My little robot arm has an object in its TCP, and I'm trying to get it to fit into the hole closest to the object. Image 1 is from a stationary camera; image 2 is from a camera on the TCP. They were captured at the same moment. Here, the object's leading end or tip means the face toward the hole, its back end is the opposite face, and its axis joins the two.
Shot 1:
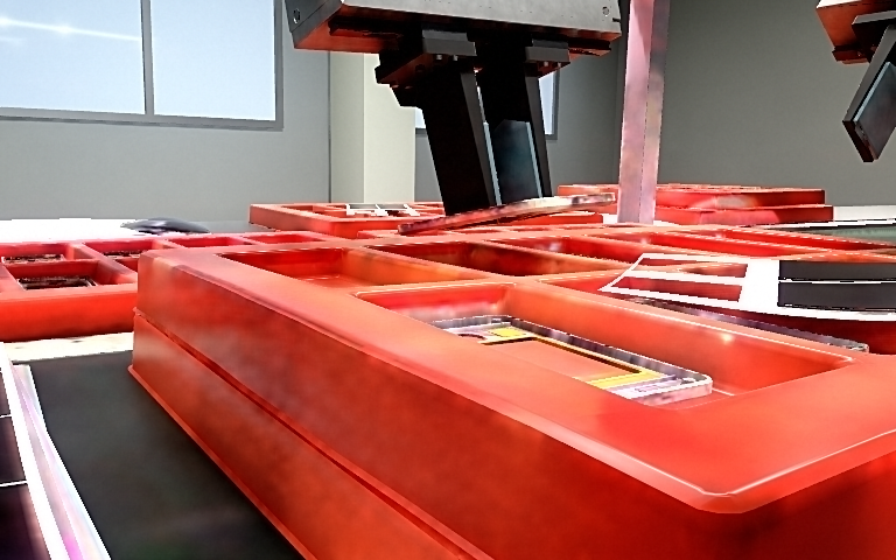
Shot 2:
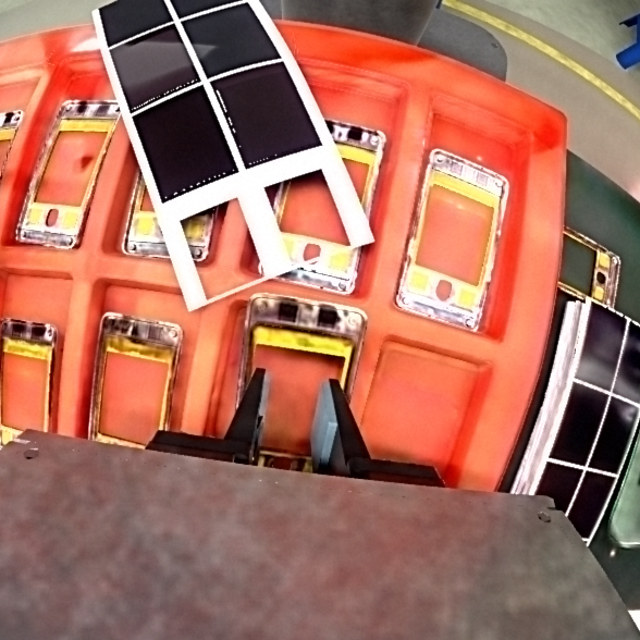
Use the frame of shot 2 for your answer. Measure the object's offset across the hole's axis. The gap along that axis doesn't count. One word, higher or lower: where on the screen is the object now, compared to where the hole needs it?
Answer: higher
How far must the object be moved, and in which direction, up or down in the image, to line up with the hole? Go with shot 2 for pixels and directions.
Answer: 19.4 mm down
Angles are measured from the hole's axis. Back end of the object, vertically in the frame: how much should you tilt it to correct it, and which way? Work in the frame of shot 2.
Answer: 11°, up
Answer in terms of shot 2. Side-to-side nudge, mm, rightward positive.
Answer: -12.5 mm
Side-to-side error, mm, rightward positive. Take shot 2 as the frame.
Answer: 12.5 mm
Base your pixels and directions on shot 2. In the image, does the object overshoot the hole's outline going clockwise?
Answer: No.
